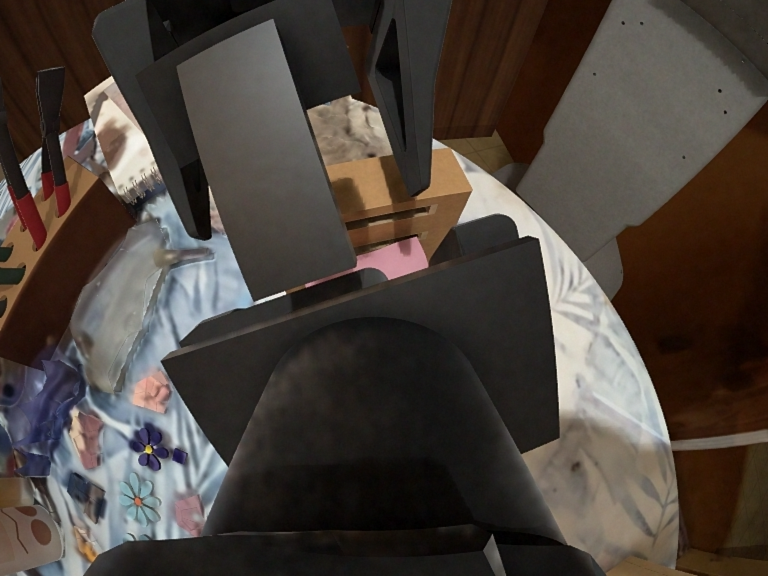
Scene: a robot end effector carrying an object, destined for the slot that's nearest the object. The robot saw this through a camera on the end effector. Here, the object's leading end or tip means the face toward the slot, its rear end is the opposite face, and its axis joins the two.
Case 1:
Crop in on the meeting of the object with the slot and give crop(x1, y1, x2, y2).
crop(230, 100, 460, 330)
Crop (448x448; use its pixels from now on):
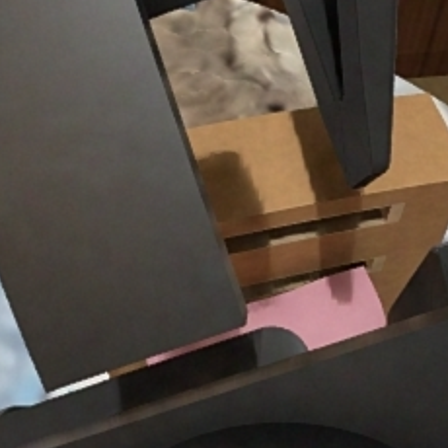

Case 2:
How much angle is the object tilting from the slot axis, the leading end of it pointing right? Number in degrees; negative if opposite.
0.3

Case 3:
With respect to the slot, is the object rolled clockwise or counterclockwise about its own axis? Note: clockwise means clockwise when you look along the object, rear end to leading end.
Counterclockwise

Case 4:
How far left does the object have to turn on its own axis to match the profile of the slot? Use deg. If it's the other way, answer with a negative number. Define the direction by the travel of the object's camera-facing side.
-13.7

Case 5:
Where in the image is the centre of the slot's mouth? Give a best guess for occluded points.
(253, 291)

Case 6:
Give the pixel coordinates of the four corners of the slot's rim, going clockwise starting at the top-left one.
(128, 313), (374, 258), (369, 272), (132, 326)

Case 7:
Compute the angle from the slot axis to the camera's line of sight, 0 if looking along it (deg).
62.5

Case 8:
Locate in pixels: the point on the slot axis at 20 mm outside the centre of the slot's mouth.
(271, 351)

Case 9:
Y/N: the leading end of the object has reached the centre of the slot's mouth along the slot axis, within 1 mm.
No

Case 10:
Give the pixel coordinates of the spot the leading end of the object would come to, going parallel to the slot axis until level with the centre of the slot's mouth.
(247, 290)
